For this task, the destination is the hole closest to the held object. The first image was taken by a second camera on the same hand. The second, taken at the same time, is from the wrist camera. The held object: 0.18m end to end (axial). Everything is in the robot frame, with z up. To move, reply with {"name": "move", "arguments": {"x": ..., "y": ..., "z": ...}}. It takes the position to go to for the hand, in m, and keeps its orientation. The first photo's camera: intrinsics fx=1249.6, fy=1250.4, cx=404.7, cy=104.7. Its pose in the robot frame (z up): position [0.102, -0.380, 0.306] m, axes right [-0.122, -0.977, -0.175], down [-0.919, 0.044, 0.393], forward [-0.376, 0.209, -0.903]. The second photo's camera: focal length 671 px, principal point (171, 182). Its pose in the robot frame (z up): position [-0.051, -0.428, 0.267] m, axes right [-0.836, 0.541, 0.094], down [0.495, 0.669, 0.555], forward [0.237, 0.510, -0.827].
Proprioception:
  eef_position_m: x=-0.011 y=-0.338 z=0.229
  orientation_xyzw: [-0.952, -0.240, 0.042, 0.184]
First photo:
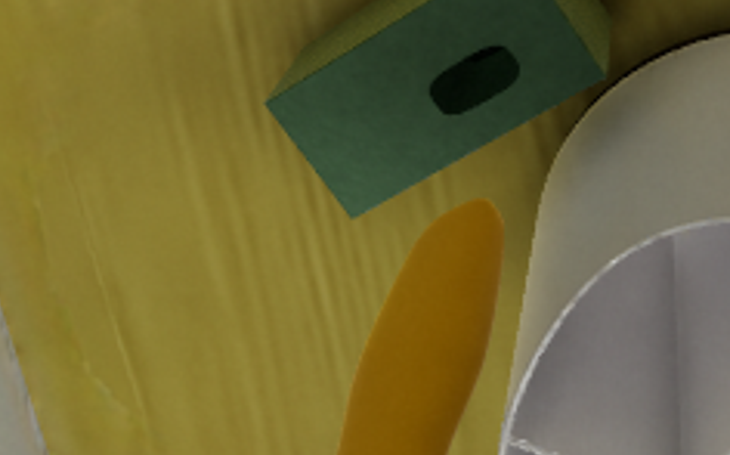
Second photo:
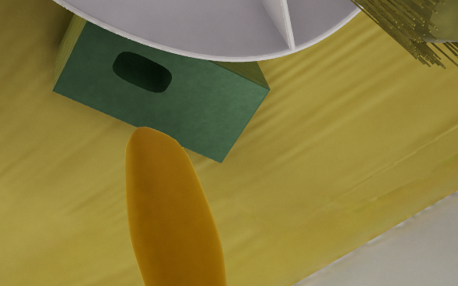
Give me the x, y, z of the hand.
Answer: x=-0.011 y=-0.338 z=0.229
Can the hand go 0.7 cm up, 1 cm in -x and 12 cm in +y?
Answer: {"name": "move", "arguments": {"x": -0.021, "y": -0.218, "z": 0.236}}
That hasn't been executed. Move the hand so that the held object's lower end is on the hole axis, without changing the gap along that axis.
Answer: {"name": "move", "arguments": {"x": -0.007, "y": -0.332, "z": 0.229}}
